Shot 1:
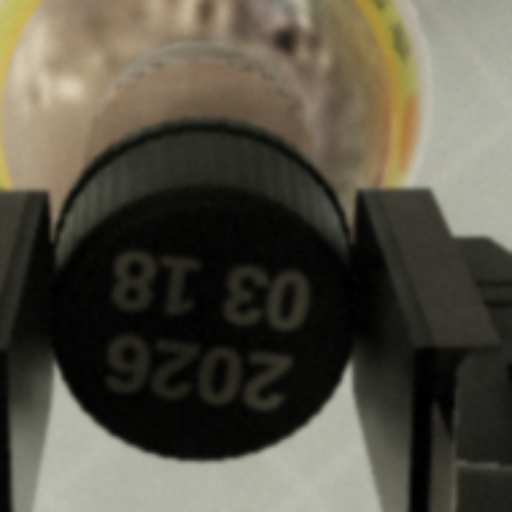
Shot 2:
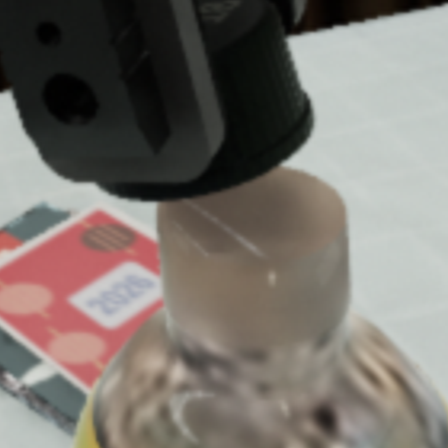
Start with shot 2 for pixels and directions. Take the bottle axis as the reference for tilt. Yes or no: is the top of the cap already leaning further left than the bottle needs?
yes
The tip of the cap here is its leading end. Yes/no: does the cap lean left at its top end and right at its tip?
yes
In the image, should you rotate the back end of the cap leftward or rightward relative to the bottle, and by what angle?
Rightward, 11°
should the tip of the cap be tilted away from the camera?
yes
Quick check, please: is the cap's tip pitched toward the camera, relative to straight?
Yes
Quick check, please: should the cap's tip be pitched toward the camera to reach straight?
No
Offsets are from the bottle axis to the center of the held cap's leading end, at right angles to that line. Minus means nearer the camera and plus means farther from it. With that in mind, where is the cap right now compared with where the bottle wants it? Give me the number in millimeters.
+1.8 mm
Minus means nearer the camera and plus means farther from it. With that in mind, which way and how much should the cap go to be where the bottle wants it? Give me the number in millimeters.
-1.8 mm
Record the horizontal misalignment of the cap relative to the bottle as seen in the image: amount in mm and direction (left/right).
6.0 mm left
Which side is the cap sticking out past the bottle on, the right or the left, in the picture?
left
